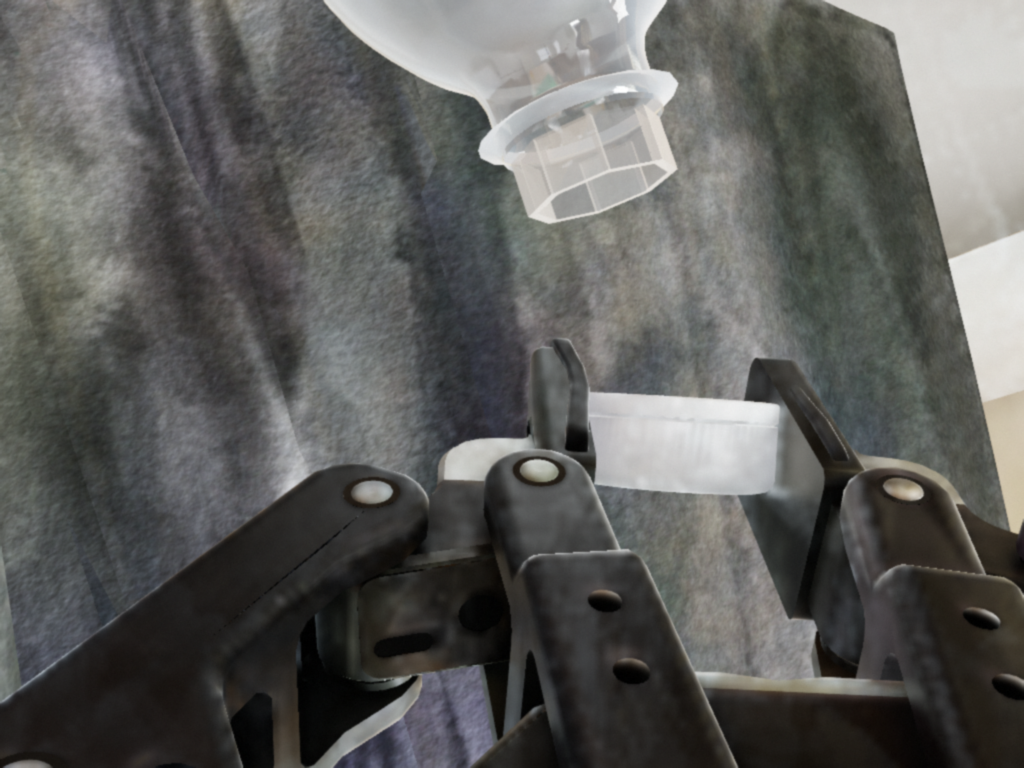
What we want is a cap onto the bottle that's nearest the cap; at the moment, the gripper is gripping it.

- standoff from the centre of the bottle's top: 33 mm
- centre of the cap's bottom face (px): (674, 398)

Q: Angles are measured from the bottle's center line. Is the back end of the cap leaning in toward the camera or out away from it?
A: away

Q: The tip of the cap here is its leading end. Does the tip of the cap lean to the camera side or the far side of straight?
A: It leans to the camera side, by 2°.
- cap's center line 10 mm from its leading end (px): (670, 470)
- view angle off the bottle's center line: 76°
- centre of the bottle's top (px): (603, 193)

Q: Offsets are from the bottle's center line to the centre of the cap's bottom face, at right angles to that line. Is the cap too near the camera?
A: Yes

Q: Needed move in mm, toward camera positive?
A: -8 mm

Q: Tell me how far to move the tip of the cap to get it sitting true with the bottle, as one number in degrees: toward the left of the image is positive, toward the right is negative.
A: 22°
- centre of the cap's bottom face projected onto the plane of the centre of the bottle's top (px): (599, 180)
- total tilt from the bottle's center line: 22°
